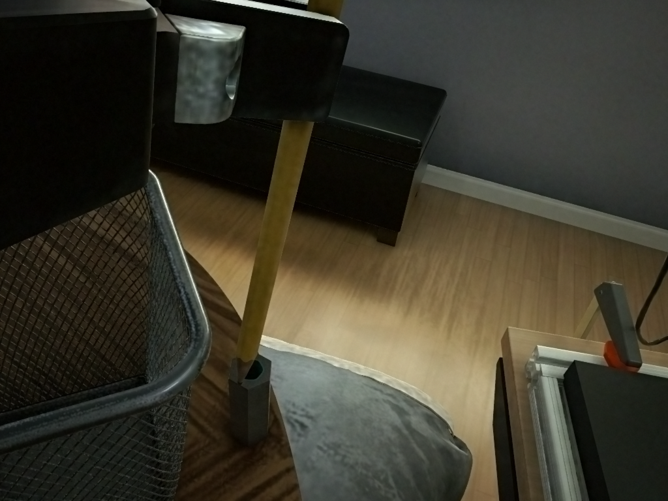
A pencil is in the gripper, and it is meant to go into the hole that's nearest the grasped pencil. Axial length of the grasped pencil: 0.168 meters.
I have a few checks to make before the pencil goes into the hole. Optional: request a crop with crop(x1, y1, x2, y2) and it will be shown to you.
crop(180, 330, 290, 440)
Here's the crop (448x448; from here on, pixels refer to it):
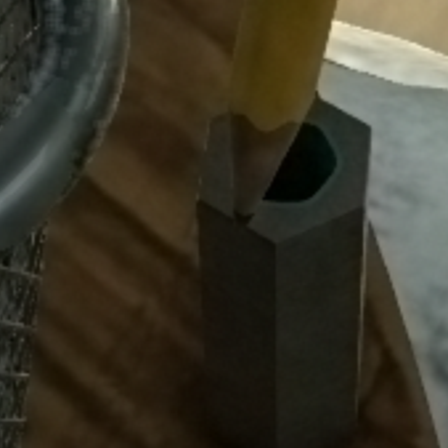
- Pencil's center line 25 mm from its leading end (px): (283,35)
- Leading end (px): (240,226)
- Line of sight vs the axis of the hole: 34 degrees
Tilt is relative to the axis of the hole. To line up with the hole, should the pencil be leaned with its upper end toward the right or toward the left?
Its upper end should be leaned toward the left.
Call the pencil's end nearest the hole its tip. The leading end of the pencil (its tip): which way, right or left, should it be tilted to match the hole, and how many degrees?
Right, 9°
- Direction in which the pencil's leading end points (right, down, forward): [-0.25, 0.79, 0.56]
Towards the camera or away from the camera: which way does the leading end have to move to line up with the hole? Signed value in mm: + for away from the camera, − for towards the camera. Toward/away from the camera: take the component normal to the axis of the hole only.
7.3
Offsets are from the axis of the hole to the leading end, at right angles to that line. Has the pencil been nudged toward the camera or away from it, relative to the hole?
Toward it
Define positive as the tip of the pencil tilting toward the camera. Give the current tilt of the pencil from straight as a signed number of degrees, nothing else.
5
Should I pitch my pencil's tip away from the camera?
Yes.
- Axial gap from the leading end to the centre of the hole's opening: 1.1 mm
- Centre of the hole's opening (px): (286,161)
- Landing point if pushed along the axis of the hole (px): (240,232)
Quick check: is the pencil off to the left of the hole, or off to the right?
It's off to the left.
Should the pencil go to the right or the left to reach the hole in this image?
The right
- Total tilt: 10 degrees
